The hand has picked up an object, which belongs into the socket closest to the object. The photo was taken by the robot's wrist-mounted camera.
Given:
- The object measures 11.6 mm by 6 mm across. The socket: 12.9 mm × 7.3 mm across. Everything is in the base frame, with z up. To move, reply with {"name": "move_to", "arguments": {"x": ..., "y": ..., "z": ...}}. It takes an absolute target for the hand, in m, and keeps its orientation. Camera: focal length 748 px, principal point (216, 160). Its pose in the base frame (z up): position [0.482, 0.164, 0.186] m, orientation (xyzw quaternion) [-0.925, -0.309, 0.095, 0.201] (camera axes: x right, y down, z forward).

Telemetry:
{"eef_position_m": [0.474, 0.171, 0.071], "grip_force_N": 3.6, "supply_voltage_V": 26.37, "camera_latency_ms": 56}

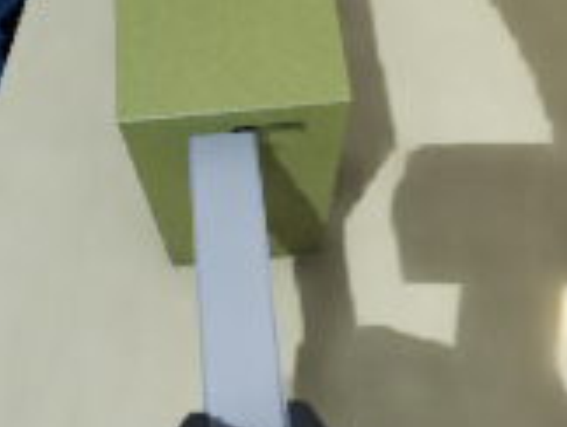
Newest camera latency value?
56 ms
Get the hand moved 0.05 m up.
{"name": "move_to", "arguments": {"x": 0.474, "y": 0.171, "z": 0.121}}
